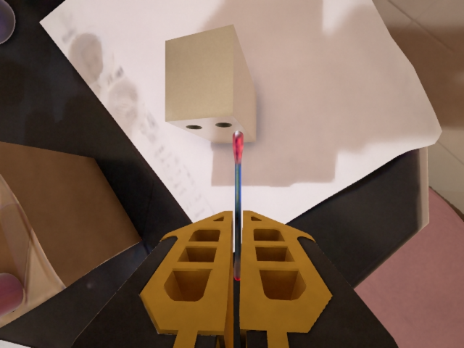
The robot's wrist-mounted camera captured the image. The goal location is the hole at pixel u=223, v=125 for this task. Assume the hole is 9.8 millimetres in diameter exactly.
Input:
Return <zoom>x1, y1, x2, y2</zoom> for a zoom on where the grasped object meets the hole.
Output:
<zoom>200, 100, 300, 200</zoom>
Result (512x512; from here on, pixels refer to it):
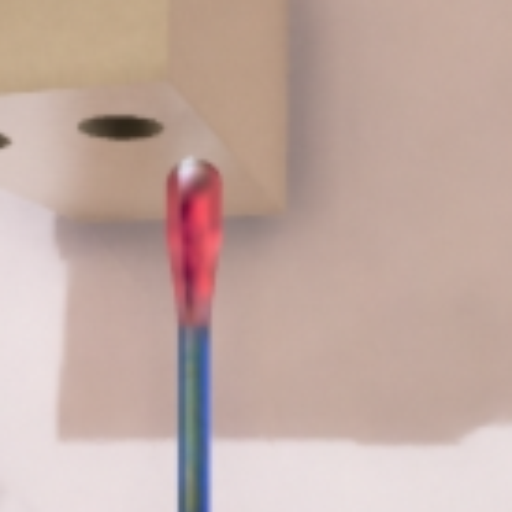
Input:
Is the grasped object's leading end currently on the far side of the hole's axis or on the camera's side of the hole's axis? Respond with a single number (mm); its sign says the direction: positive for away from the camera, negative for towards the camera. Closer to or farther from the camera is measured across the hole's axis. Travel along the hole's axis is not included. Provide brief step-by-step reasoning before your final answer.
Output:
Leading end at x=193, y=158, hole at x=120, y=128
Gap along the axis ≈ 4.3 mm
Pushed straight in, it lands at x=194, y=117
Its miss has a component of 11.6 px towards the camera
Scale that way ≈ 2.59 px/mm
Offset = 11.6 / 2.59 = 4.5 mm
=> -4.5
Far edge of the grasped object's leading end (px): x=192, y=164
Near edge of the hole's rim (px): x=119, y=115
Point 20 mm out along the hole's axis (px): x=119, y=309
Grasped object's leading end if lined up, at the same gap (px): x=120, y=167
